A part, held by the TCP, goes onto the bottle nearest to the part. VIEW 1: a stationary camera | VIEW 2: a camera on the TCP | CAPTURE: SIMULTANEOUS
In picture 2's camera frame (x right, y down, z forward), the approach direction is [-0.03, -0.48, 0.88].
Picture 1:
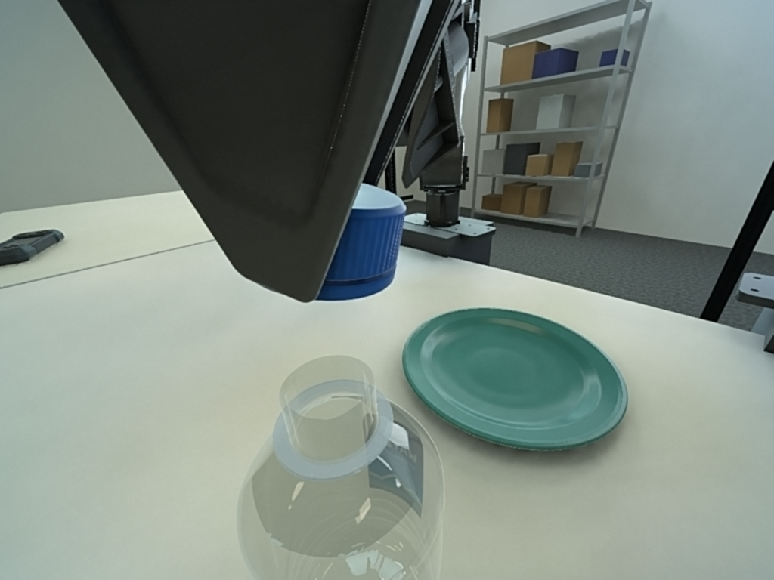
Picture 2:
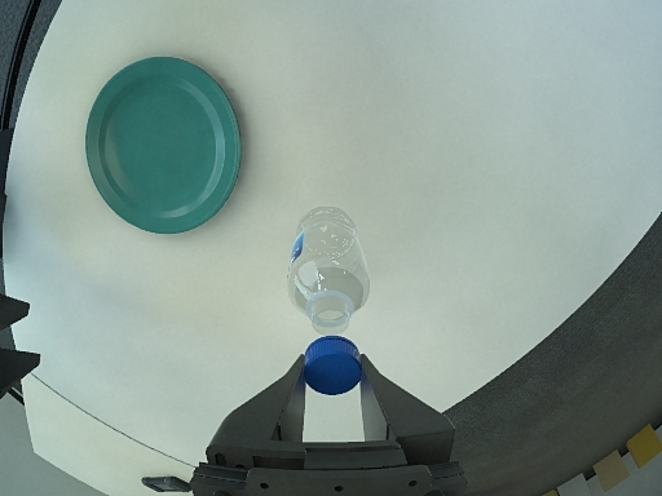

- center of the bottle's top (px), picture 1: (327, 385)
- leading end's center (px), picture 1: (322, 264)
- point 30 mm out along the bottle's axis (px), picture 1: (308, 276)
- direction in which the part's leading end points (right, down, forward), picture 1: [-0.17, 0.88, 0.45]
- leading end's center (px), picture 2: (332, 358)
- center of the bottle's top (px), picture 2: (330, 322)
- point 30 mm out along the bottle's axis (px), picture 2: (332, 358)
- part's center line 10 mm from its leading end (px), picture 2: (332, 369)
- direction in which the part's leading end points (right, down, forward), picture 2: [-0.03, -0.28, 0.96]
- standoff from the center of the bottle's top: 0.0327 m
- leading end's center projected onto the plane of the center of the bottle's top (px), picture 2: (330, 318)
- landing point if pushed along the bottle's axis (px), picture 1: (340, 384)
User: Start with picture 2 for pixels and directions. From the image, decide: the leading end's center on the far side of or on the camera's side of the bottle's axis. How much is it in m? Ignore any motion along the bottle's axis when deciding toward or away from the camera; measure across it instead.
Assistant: 0.0032 m to the camera's side
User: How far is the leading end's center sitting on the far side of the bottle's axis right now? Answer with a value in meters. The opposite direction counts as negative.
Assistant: -0.0032
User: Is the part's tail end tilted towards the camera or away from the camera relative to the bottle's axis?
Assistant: towards
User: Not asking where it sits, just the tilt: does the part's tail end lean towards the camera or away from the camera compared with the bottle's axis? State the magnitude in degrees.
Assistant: 12 degrees towards
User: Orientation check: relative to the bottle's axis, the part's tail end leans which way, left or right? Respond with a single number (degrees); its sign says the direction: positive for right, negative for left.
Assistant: 1
